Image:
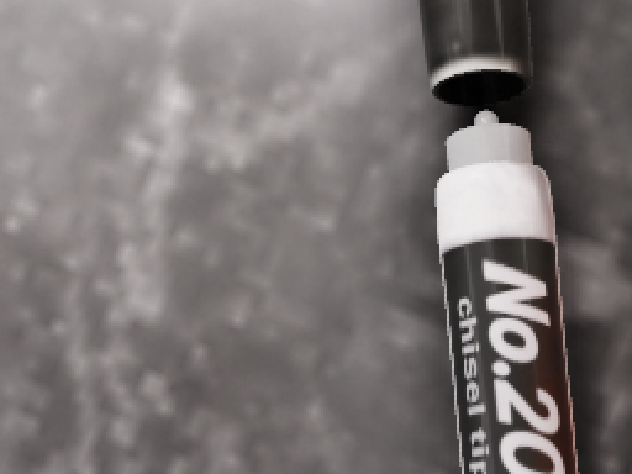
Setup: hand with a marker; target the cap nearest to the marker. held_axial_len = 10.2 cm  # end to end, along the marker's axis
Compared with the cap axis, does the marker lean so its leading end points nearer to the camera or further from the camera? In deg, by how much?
further, 1°
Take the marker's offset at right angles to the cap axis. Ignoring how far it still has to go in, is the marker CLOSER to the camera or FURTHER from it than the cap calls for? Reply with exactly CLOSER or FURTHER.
CLOSER
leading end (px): (485, 111)
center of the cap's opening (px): (481, 88)
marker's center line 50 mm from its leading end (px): (517, 445)
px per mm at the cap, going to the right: 6.6
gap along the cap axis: 4.0 mm
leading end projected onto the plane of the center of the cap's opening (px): (482, 84)
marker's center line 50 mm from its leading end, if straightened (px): (517, 445)
